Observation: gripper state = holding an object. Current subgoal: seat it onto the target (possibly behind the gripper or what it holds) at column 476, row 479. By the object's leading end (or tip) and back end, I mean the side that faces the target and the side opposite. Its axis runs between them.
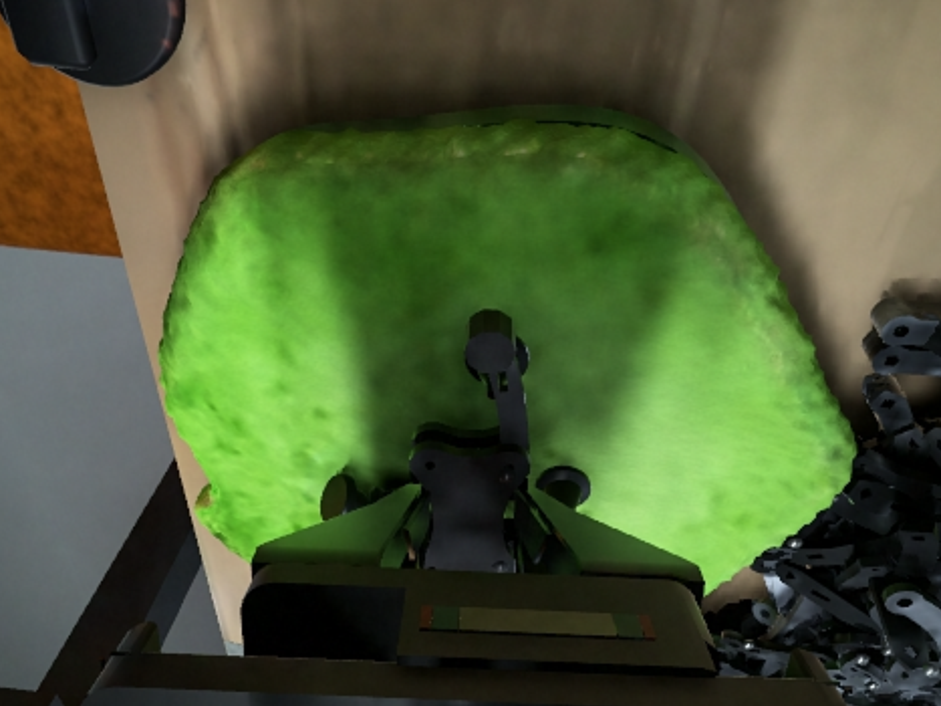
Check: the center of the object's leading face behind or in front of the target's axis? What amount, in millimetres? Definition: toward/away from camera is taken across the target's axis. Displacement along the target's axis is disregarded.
7.7 mm in front
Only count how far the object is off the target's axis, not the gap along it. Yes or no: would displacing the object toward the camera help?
No
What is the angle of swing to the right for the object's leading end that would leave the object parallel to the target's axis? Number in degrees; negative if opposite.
4
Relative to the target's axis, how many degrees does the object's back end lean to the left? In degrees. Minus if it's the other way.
-4
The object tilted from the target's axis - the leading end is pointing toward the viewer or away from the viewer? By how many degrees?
1° away
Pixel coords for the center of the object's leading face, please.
(469,494)
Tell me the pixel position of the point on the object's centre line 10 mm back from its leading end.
(468,522)
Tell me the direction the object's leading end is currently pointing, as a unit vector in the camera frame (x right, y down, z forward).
[0.01, -0.62, 0.79]
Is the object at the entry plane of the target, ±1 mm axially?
No
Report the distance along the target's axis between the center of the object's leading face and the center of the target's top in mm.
13.3 mm
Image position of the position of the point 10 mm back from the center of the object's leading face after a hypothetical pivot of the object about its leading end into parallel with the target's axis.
(465,523)
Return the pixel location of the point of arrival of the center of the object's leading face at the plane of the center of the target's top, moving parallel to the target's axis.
(474,459)
